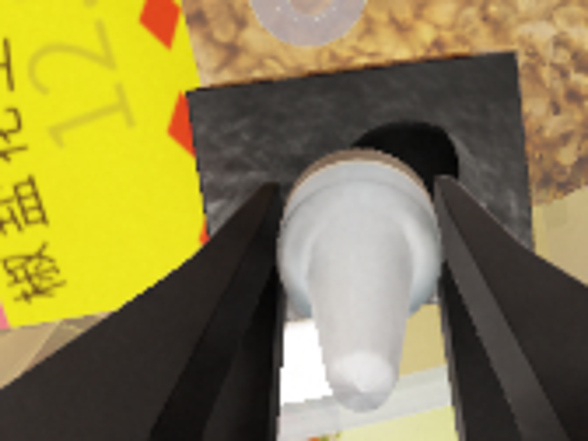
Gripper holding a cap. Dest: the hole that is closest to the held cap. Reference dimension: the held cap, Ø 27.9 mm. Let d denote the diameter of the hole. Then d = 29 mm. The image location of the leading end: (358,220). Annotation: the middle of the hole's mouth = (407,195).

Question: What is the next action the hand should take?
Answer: Swing the cap's rear end 4 deg up in the image, pivoting on its leading end. Shift the cap 9.3 mm right and 3.9 mm up in the image. Then push it straight in.
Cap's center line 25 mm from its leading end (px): (360,271)
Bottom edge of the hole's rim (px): (406,268)
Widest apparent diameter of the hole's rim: 152 px
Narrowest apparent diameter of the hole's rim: 146 px
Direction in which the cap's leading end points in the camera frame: [-0.03, -0.12, 0.99]
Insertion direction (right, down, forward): [-0.04, -0.05, 1.00]
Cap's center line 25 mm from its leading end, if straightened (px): (361,260)
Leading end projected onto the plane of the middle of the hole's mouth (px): (358,216)
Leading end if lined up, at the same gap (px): (408,199)
